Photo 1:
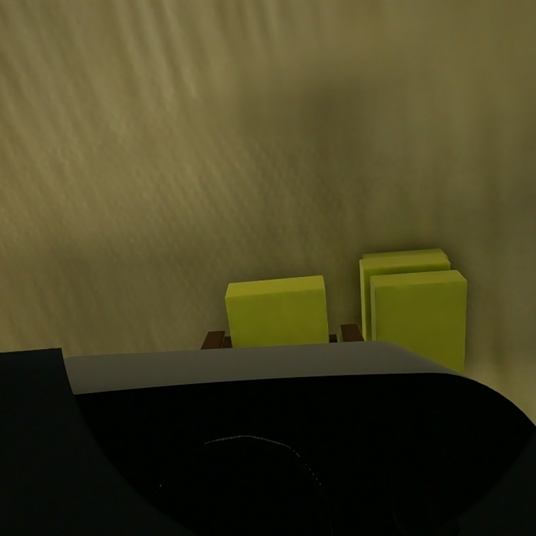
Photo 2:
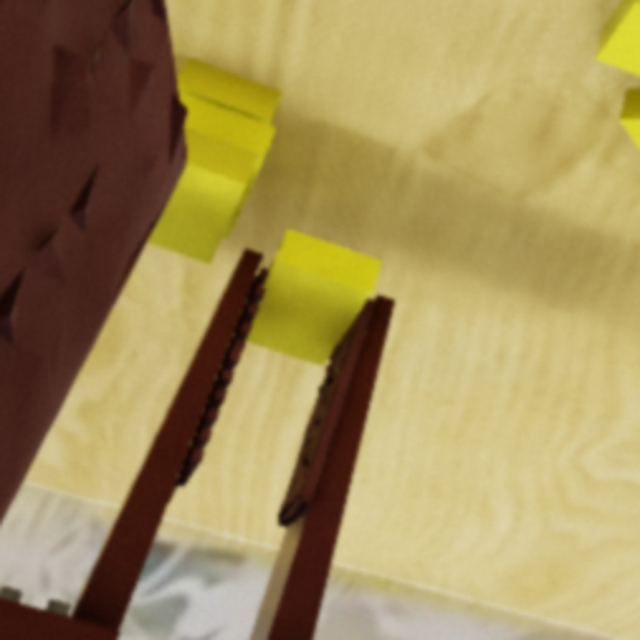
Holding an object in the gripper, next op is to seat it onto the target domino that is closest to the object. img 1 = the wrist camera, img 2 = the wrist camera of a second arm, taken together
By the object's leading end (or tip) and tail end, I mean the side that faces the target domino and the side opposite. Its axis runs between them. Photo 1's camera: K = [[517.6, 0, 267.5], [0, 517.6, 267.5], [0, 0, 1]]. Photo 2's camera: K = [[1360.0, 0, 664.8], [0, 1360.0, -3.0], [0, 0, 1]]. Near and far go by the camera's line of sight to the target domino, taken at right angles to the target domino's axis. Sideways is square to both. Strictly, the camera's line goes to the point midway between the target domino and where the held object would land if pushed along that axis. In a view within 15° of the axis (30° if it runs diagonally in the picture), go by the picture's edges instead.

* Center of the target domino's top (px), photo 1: (420, 373)
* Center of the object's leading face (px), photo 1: (285, 370)
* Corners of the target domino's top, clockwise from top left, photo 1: (373, 286), (468, 279), (462, 452), (378, 456)
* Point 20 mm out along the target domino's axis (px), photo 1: (444, 426)
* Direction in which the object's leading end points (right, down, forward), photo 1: [0.04, -0.36, 0.93]
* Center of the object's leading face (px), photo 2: (312, 285)
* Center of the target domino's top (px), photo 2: (180, 211)
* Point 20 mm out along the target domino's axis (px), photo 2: (141, 299)
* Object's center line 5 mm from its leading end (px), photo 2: (304, 307)
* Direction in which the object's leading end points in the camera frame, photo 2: [0.16, -0.76, 0.63]
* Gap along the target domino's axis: 3.9 mm
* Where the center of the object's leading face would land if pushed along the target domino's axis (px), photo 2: (318, 269)
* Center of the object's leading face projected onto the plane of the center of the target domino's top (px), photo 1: (285, 361)

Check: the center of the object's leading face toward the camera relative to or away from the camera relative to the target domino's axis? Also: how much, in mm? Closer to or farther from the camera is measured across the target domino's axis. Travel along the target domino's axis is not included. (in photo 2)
Away, 6.4 mm

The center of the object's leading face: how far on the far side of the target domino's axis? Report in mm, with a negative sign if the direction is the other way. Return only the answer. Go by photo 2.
6.4

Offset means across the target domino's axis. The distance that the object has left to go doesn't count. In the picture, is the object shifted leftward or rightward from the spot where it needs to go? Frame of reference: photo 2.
It's shifted rightward.

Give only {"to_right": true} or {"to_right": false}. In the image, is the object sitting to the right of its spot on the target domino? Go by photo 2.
{"to_right": true}

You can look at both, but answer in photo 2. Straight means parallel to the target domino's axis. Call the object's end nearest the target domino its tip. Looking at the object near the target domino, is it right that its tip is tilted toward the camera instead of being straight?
No

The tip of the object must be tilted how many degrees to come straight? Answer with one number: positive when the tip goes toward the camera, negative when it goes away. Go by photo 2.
+2°

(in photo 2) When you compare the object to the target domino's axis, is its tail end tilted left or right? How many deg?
0 deg

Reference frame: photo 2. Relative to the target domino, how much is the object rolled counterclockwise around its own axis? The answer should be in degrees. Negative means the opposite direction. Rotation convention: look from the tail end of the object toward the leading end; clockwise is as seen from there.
1
